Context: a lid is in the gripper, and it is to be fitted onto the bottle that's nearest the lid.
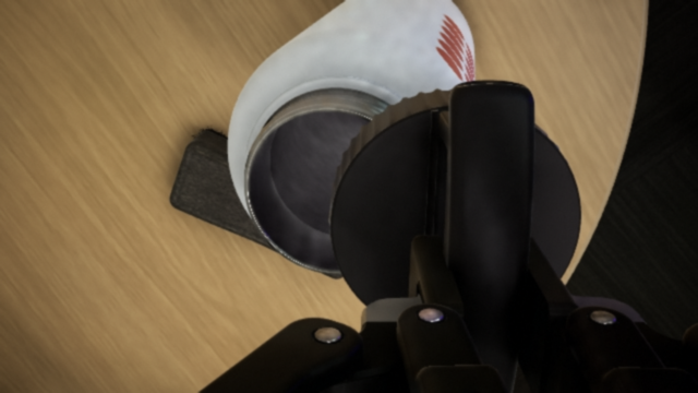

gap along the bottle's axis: 6 mm
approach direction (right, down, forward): [0.16, -0.37, 0.92]
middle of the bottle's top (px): (331, 194)
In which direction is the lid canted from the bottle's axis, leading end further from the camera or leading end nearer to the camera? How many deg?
further, 3°
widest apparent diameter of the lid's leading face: 230 px
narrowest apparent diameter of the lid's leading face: 211 px
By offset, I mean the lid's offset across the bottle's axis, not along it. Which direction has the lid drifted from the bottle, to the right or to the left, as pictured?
It has drifted to the right.
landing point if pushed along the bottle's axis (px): (446, 194)
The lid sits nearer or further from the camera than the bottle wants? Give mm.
Nearer, 11 mm.
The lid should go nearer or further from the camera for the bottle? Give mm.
Further, 11 mm.
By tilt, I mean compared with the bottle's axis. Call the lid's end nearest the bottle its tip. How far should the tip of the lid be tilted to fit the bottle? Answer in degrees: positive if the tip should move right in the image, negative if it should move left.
+9°
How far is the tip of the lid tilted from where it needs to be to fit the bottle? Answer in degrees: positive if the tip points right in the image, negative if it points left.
-9°
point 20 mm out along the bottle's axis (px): (319, 220)
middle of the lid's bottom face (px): (445, 200)
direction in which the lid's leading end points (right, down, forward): [0.00, -0.35, 0.93]
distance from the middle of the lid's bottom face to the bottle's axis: 36 mm
